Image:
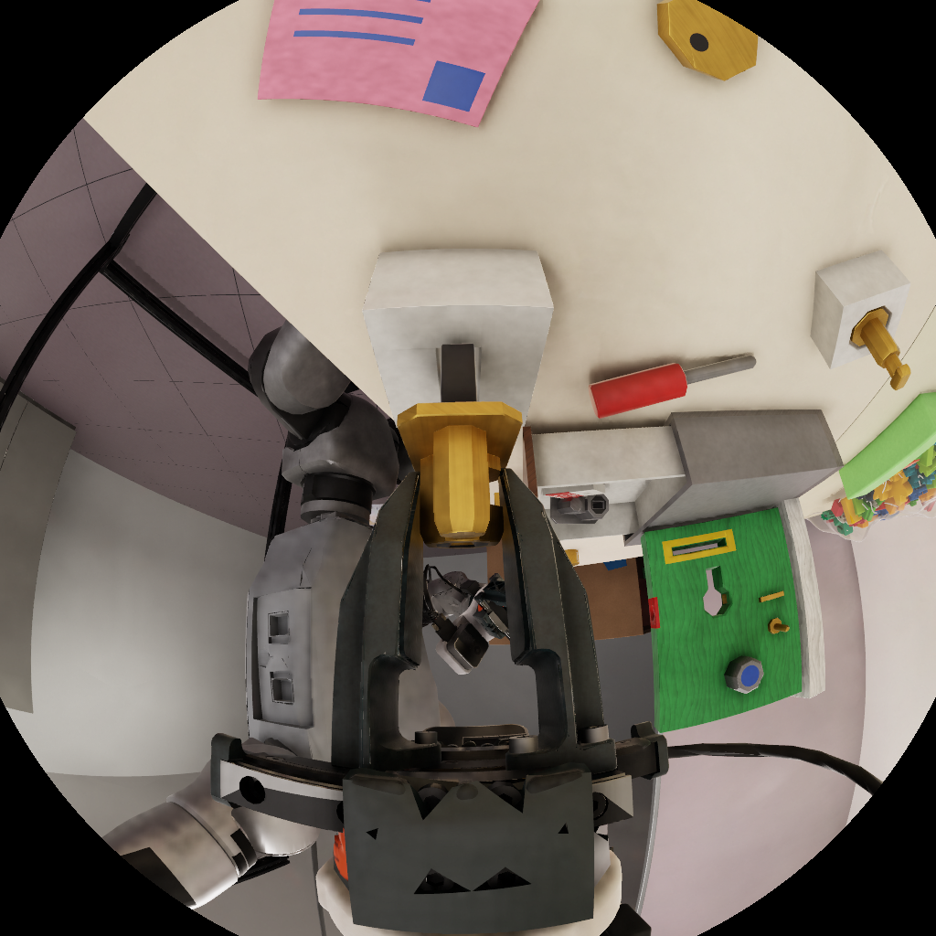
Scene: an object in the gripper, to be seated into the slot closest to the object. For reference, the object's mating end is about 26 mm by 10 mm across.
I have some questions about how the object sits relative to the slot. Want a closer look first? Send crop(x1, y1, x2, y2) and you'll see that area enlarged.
crop(260, 210, 660, 610)
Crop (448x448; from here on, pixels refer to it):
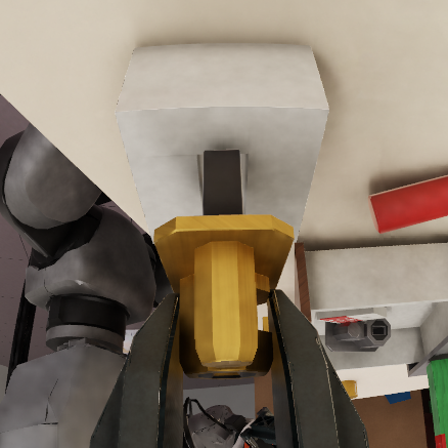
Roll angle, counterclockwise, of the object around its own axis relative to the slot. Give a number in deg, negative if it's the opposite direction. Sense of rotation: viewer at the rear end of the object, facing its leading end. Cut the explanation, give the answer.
-1
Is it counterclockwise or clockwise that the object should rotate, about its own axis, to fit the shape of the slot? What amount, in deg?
1 degree counterclockwise
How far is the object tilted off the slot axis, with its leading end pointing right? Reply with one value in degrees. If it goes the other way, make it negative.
-1
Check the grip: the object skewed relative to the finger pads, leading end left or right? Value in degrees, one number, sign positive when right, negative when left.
0
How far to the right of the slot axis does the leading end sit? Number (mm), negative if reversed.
-0.4
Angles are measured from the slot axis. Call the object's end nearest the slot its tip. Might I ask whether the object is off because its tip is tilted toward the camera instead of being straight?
Yes
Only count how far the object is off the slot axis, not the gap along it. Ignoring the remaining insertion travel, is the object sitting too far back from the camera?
No.
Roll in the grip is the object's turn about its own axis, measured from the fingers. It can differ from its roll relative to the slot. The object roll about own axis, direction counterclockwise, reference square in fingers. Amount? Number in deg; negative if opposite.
-1
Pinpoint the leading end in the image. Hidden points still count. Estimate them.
[222, 174]
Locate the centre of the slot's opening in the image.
[223, 188]
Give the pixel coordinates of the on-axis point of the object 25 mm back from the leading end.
[223, 253]
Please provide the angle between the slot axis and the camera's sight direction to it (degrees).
50
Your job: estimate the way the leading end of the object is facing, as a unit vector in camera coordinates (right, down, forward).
[-0.03, -0.95, 0.32]
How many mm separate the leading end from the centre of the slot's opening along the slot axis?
3.5 mm
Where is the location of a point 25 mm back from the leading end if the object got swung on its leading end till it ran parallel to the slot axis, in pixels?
[221, 247]
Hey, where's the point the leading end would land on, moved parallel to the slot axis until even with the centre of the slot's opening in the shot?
[222, 166]
